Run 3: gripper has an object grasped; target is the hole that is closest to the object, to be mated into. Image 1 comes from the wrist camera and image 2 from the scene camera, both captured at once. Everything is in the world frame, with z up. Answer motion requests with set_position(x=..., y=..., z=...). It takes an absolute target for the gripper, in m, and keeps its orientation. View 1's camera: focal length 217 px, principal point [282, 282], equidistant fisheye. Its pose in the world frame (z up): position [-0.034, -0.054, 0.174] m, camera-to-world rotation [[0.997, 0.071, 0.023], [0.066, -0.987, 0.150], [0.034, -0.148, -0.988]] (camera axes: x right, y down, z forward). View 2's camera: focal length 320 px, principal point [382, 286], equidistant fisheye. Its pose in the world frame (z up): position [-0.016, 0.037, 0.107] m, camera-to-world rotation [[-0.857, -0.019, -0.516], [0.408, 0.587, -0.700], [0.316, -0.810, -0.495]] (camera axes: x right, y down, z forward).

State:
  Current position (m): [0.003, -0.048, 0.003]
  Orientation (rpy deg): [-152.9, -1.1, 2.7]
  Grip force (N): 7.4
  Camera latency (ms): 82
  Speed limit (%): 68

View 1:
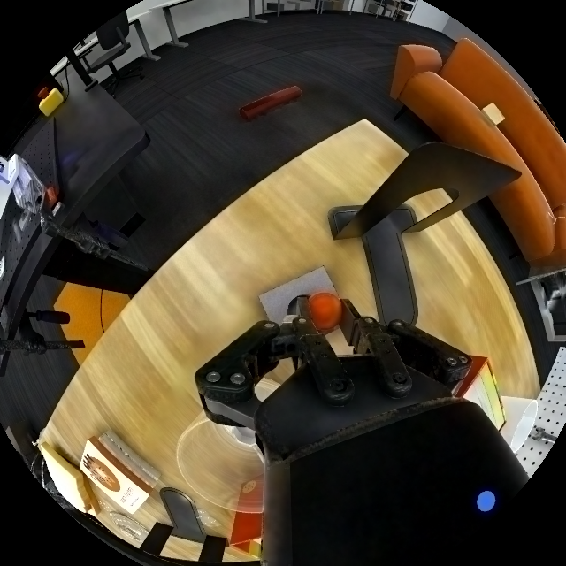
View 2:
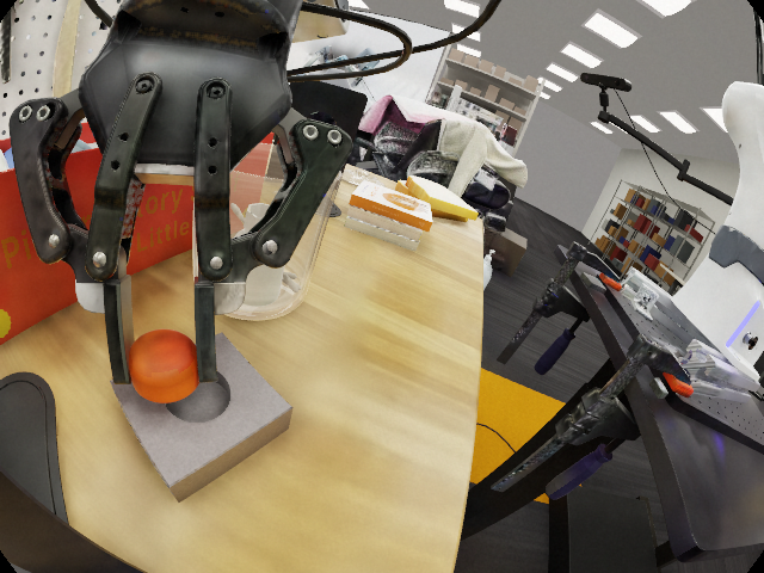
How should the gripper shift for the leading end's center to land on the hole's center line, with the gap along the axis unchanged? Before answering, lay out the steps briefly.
Now at [0.003, -0.048, 0.003]
Move by [-0.011, -0.002, 0.000]
x: 0.003 - 0.011 = -0.008
y: -0.048 - 0.002 = -0.050
z: 0.003 + 0.000 = 0.003
Answer: set_position(x=-0.008, y=-0.050, z=0.003)
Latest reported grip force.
7.4 N
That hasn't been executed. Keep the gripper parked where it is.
set_position(x=0.003, y=-0.048, z=0.003)
